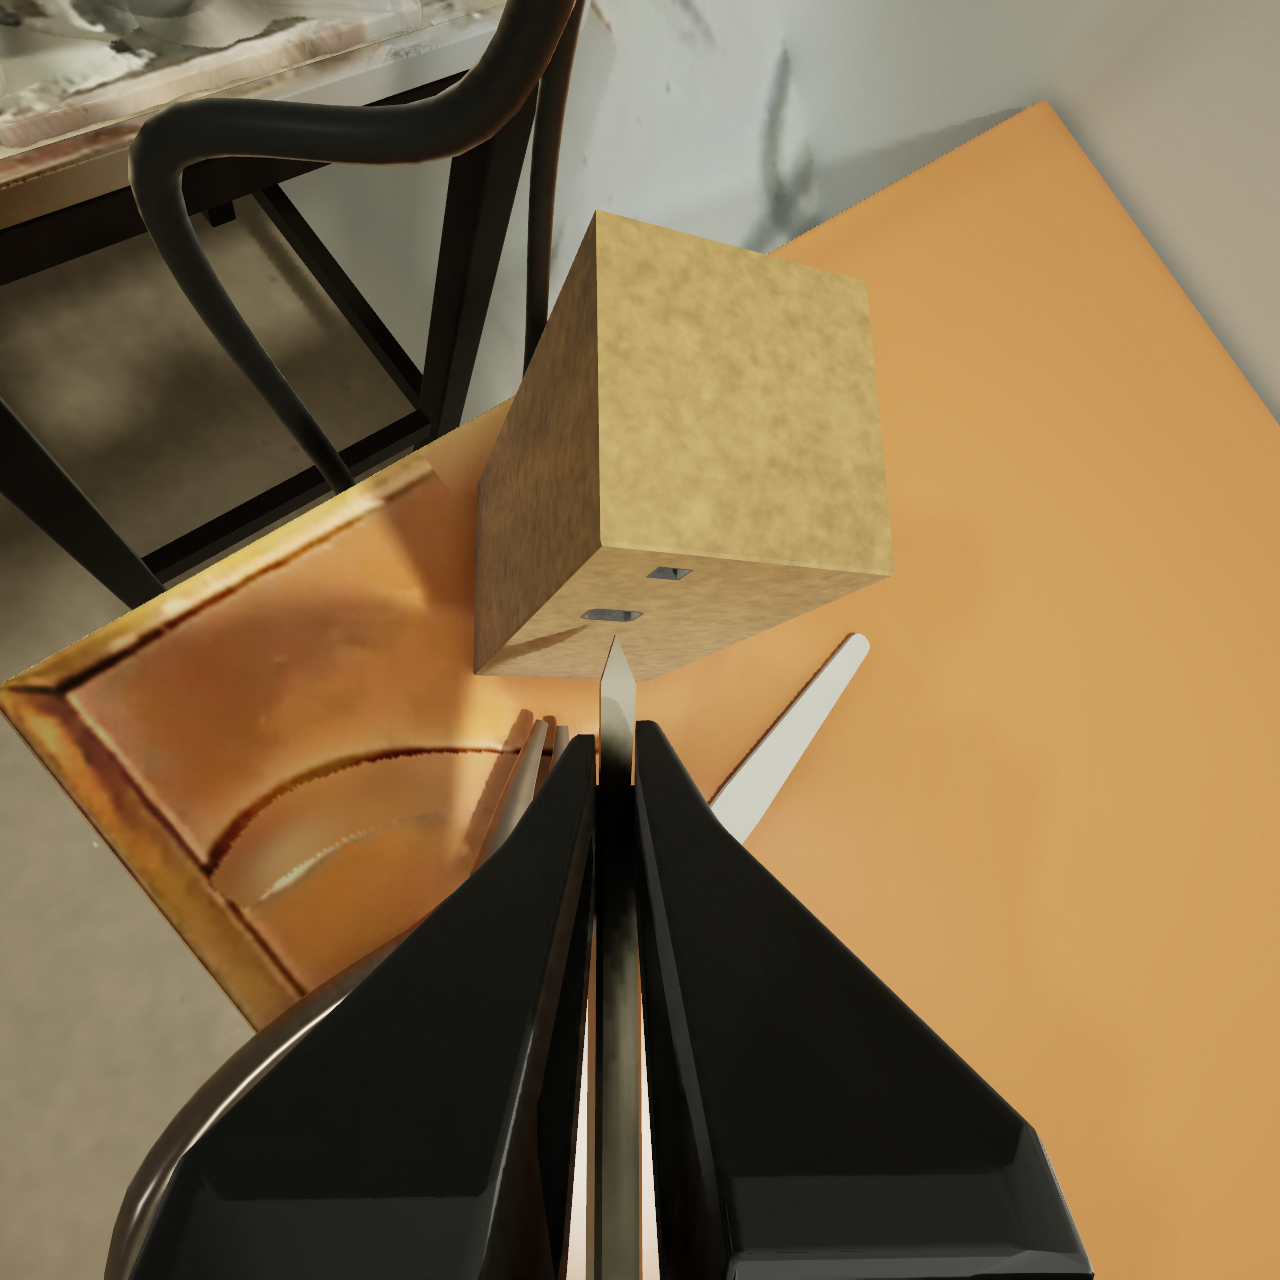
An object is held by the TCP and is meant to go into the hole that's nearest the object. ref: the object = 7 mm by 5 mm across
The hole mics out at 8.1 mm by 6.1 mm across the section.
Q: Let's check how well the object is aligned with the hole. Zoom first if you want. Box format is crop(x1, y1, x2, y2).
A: crop(500, 560, 770, 830)
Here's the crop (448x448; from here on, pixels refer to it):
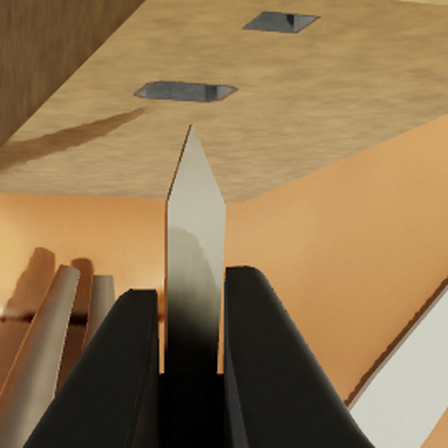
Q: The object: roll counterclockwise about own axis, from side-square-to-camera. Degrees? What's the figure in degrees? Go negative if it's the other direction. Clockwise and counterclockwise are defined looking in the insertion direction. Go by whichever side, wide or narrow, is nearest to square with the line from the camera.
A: -21
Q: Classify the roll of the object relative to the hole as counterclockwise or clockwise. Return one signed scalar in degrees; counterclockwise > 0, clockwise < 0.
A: -2
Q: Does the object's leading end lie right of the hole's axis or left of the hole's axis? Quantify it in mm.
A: Right, 0.5 mm
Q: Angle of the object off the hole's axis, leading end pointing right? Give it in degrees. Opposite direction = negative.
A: +1
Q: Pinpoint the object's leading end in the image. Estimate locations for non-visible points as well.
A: (191, 124)
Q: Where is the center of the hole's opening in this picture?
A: (185, 91)
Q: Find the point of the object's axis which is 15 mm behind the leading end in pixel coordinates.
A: (191, 278)
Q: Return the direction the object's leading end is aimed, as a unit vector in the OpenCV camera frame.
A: [0.00, -0.97, 0.22]
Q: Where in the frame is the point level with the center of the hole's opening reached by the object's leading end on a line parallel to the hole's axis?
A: (191, 92)
